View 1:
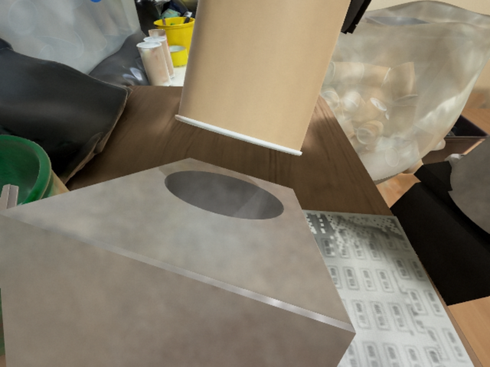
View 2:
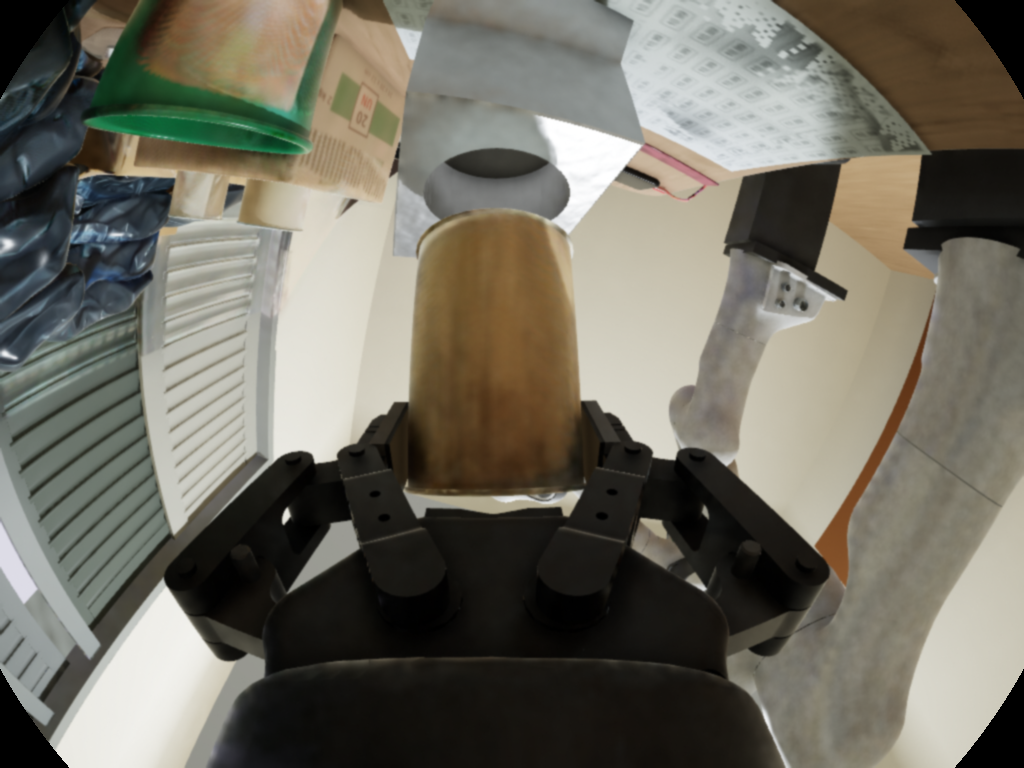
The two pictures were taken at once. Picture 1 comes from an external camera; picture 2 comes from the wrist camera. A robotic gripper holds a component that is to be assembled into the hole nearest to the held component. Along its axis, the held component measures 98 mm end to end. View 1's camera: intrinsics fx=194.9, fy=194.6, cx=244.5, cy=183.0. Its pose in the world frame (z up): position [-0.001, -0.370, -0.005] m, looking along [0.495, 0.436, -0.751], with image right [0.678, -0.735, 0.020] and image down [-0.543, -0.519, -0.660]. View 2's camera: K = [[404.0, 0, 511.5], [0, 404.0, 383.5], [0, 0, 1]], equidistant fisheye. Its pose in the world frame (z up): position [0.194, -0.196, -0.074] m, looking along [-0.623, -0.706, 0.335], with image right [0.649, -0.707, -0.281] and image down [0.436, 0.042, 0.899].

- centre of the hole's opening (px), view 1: (227, 190)
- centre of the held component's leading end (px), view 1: (239, 137)
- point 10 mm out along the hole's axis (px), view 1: (231, 174)
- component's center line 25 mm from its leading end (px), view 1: (253, 88)
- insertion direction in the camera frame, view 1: [-0.27, 0.93, 0.26]
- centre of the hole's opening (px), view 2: (496, 196)
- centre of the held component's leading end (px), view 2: (494, 252)
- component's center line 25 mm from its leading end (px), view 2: (495, 305)
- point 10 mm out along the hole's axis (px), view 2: (496, 214)
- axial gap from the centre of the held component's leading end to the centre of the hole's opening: 30 mm
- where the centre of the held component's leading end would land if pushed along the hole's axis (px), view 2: (495, 197)
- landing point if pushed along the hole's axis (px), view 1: (225, 190)
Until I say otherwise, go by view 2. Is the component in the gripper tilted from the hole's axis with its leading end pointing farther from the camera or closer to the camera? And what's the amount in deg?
1° farther
